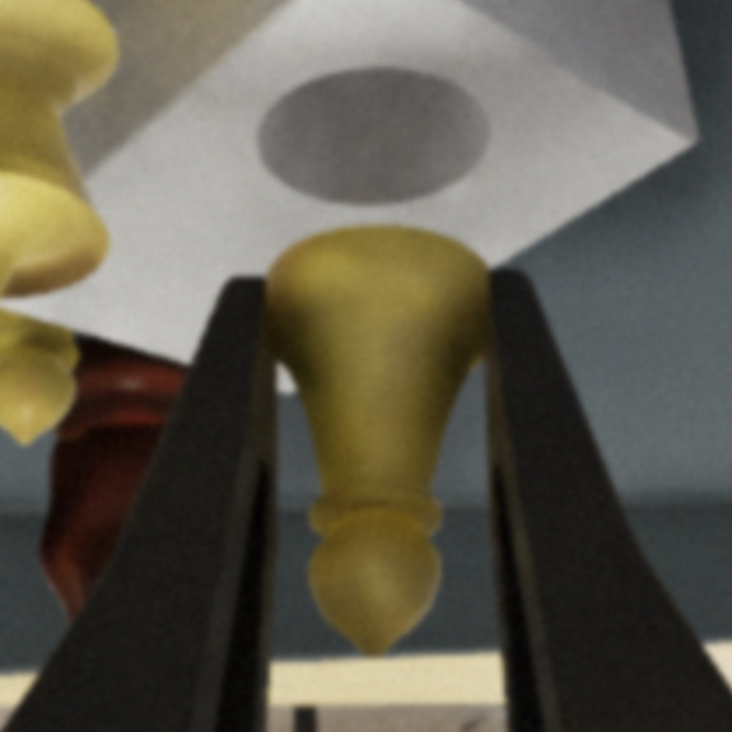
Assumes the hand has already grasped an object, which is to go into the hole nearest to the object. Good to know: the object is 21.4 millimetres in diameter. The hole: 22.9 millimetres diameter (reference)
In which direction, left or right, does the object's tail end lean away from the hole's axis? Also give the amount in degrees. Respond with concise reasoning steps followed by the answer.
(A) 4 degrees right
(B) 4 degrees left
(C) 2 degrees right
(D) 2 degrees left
Leading end at (380, 285)
30 mm back along its center line: (374, 603)
If it were straight, that would be at (401, 602)
The difference has a component of 26.5 px left
At about 12.45 px/mm, that's 26.5 / 12.45 = 2.1 mm
Its tail end leans asin(2.1 / 30) = 4° that way, so its leading end points right
Final answer: B
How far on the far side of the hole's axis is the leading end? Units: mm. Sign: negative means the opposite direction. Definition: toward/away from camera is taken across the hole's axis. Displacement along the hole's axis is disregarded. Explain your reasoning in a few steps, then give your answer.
Leading end at (380, 285), hole at (375, 141)
Gap along the axis ≈ 16.6 mm
Pushed straight in, it lands at (371, 140)
Its miss has a component of 0.9 px closer to the camera
Scale that way ≈ 6.0 px/mm
Offset = 0.9 / 6.0 = 0.2 mm
Final answer: -0.2
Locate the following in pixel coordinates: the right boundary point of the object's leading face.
(496, 284)
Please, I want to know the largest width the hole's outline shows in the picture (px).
233
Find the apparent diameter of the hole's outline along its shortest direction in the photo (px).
137
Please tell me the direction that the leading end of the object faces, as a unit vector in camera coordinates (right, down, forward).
[-0.05, -0.83, 0.56]
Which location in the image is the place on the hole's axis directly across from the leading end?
(384, 285)
